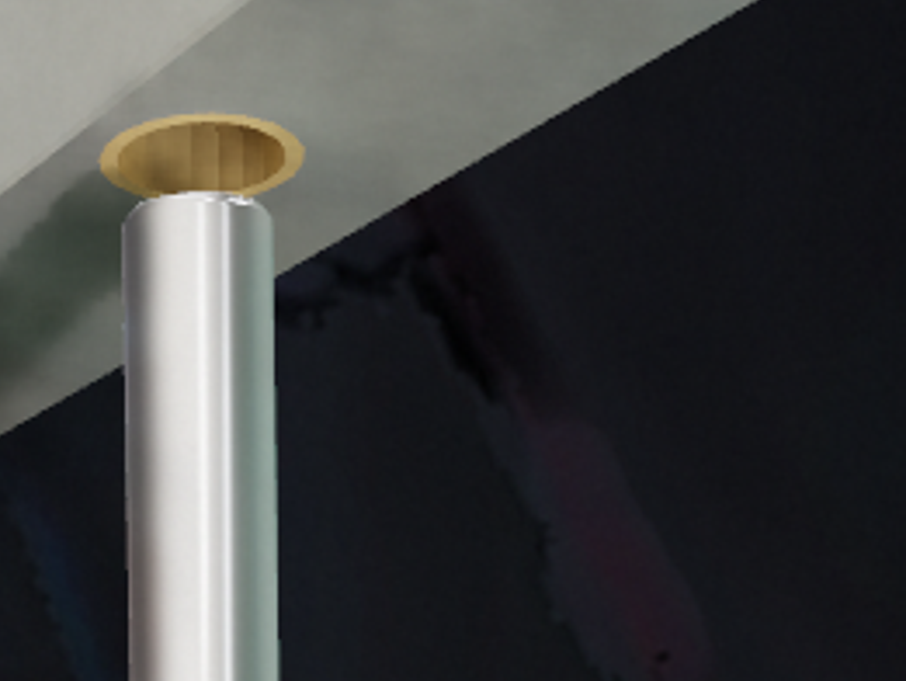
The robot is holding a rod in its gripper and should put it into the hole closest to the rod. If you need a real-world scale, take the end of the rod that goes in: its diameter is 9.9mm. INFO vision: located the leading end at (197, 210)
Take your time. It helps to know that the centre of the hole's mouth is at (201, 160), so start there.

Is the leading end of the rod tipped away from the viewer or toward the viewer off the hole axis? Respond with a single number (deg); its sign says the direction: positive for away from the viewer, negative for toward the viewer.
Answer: -7

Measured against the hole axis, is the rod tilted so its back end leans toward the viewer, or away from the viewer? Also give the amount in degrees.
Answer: away, 7°

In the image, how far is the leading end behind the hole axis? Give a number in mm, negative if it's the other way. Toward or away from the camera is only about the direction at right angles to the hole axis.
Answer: -3

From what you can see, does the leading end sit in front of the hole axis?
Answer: yes
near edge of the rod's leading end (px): (196, 187)
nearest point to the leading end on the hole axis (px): (202, 230)
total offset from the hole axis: 3 mm
